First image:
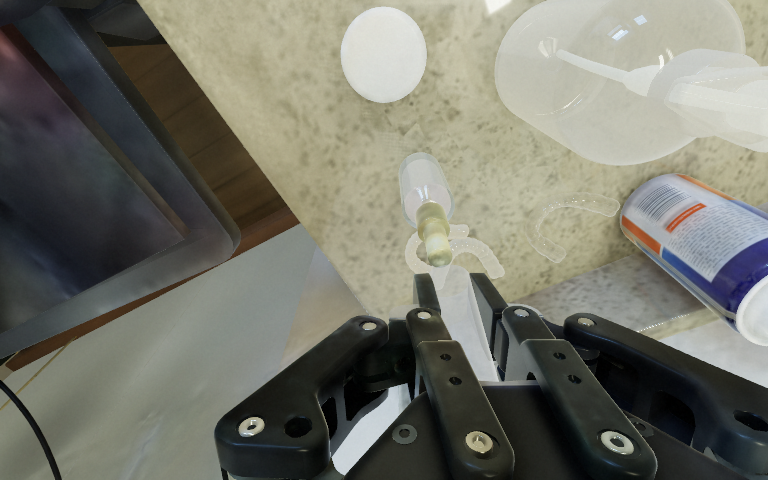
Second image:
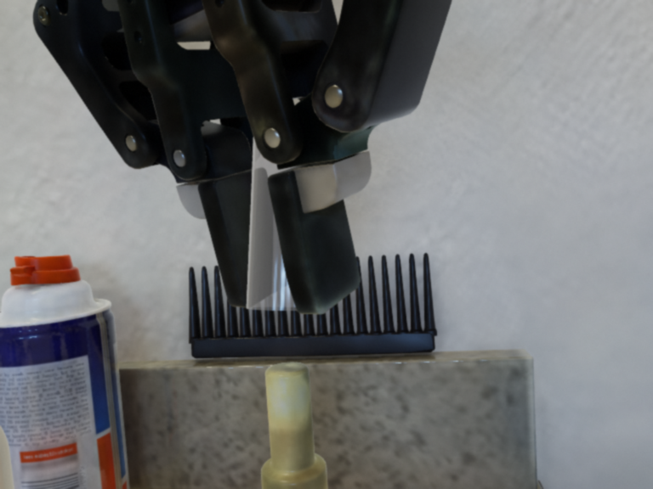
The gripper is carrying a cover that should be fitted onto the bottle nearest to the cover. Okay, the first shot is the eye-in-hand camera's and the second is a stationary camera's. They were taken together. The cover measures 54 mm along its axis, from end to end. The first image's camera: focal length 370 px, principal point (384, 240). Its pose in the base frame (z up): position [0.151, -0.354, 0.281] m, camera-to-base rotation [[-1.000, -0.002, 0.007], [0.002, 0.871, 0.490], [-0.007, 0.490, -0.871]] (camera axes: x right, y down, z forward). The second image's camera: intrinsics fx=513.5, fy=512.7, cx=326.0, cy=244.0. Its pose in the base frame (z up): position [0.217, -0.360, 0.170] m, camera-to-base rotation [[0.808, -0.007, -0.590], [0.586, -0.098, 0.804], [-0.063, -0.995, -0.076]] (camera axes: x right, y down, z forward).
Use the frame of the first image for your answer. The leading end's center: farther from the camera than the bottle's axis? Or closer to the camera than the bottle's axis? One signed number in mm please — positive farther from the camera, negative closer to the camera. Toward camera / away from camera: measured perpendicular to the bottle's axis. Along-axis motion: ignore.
2.4
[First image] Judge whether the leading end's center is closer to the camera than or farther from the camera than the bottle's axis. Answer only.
farther
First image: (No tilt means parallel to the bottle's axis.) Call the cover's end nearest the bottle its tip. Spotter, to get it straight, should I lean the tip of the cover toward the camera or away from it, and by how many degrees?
Away from the camera, 10°
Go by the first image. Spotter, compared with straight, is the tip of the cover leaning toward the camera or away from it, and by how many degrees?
Toward the camera, 10°
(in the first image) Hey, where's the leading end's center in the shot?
(446, 281)
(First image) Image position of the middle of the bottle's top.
(440, 258)
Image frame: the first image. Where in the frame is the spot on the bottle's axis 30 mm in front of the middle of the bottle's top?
(449, 296)
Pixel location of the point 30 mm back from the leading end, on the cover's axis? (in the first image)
(458, 335)
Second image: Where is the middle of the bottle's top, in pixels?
(286, 367)
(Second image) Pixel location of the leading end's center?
(285, 308)
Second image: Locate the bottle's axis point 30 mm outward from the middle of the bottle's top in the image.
(279, 259)
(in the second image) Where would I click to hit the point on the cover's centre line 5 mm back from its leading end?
(285, 290)
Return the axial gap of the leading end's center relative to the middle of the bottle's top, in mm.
15.9 mm
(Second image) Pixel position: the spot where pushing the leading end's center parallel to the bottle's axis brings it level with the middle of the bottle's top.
(289, 364)
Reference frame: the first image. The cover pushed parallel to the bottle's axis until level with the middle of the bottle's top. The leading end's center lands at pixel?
(442, 262)
